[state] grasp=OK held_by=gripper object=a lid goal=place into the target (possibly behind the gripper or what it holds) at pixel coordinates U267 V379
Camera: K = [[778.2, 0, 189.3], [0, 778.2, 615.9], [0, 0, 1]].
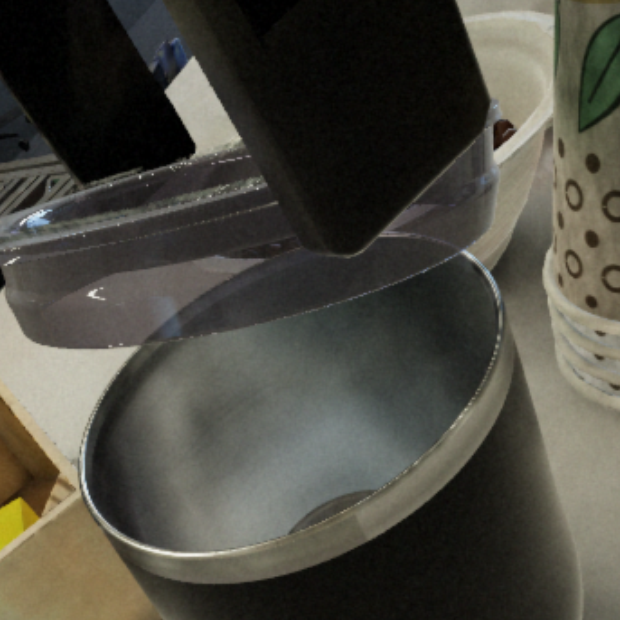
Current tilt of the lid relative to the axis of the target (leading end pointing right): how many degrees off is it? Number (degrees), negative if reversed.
-16
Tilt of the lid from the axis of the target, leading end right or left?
Left
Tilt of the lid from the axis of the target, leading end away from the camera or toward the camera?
Toward
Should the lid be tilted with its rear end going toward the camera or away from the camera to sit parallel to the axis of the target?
Toward
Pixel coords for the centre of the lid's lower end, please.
[243, 271]
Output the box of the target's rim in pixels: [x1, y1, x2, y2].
[83, 236, 494, 549]
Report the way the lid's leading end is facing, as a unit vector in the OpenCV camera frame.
[0.22, 0.81, 0.54]
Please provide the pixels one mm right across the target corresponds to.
5.8
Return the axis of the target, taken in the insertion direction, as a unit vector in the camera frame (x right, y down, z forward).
[0.44, 0.55, 0.71]
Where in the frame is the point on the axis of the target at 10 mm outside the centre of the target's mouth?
[245, 333]
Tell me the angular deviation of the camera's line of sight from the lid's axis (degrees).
80
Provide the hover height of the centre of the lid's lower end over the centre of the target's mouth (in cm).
1.94
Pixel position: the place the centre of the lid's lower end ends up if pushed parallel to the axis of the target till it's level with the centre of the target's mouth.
[286, 366]
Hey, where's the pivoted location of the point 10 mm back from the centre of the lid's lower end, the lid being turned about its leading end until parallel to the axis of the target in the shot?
[216, 213]
